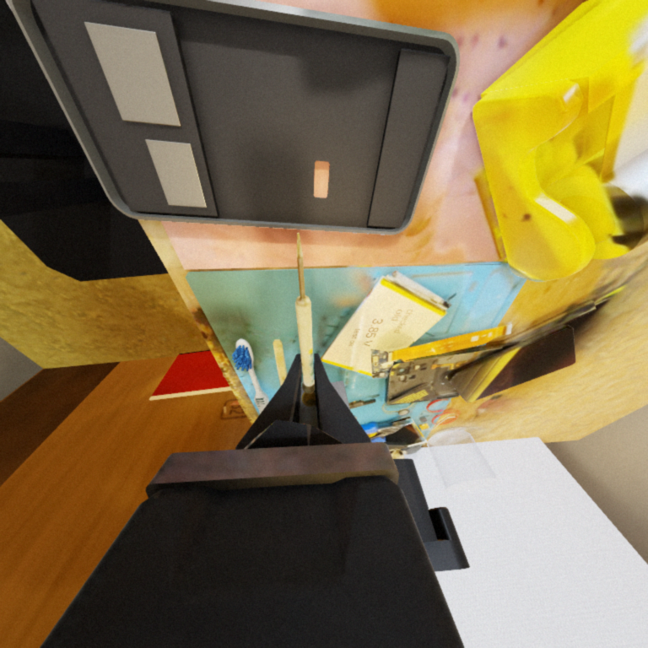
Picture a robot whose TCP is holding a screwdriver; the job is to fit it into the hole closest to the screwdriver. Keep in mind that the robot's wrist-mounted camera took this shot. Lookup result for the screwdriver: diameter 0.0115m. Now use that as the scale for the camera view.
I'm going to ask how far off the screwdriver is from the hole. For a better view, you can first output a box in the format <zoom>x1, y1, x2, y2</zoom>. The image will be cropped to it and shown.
<zoom>260, 340, 360, 440</zoom>
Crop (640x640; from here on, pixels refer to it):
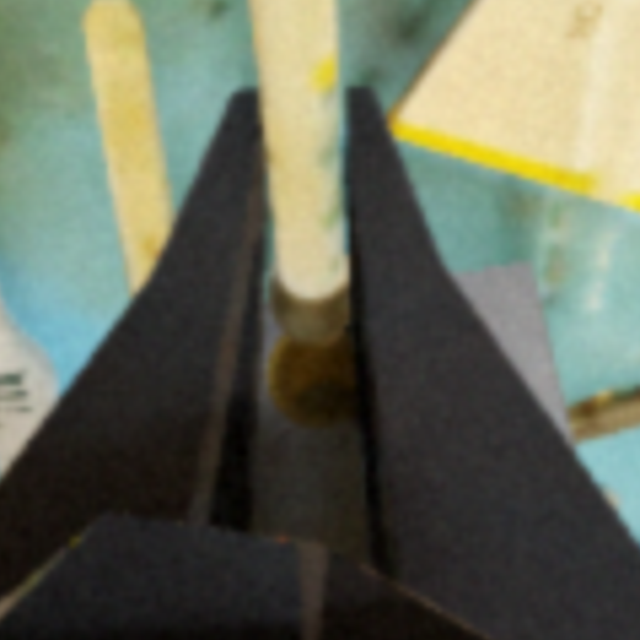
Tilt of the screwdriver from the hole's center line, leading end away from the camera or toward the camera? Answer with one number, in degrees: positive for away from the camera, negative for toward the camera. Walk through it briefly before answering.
If it were straight, the screwdriver would be seen about 20° from end-on
It's seen about 26° from end-on
Its back end leans 26 - 20 = 6° away from the camera, so its leading end points toward the camera
Answer: -6
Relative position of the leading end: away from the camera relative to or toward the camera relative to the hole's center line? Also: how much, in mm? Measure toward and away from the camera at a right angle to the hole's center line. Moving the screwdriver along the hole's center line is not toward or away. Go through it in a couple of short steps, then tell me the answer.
Leading end at x=314, y=316, hole at x=321, y=371
Gap along the axis ≈ 3.7 mm
Pushed straight in, it lands at x=315, y=326
Its miss has a component of 45.4 px away from the camera
Scale that way ≈ 7.34 px/mm
Offset = 45.4 / 7.34 = 6.2 mm
Answer: away, 6.2 mm
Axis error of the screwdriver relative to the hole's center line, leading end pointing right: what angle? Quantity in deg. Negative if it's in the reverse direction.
-1
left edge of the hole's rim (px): x=275, y=378
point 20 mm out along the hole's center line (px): x=315, y=317
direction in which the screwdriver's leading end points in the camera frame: [-0.02, 0.70, 0.71]
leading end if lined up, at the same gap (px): x=320, y=362
